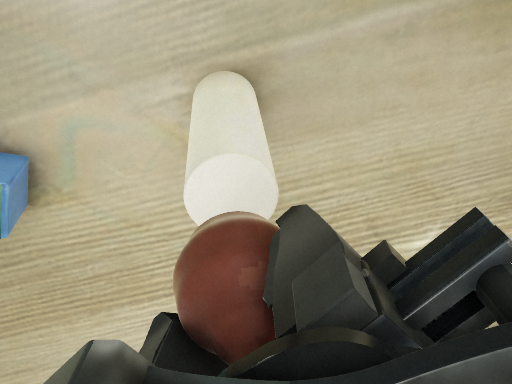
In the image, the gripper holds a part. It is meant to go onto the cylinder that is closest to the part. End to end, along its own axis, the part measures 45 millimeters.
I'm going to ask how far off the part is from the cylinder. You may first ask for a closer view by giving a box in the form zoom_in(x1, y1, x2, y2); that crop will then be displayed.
zoom_in(100, 84, 400, 384)
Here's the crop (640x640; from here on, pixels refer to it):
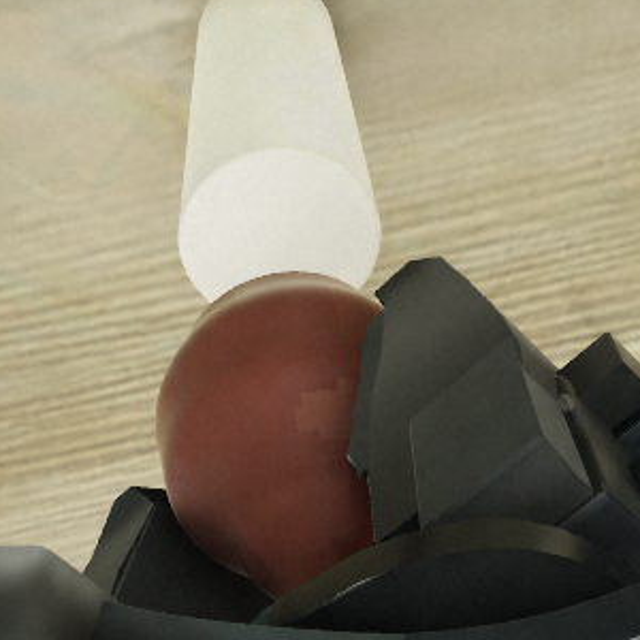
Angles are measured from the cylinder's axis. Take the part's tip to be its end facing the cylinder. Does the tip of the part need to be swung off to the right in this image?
Yes.
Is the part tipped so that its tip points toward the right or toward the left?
Its tip points toward the left.
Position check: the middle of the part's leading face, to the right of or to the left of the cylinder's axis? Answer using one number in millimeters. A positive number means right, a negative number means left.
0
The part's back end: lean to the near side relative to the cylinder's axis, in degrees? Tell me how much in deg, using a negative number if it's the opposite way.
-0.8
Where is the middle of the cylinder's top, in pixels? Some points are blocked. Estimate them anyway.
(280, 243)
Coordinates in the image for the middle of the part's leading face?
(286, 358)
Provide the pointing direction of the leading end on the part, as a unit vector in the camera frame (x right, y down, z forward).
[-0.17, -0.49, 0.85]
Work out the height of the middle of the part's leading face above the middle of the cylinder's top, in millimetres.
27 mm
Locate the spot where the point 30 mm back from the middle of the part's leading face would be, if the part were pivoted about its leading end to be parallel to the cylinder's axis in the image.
(299, 542)
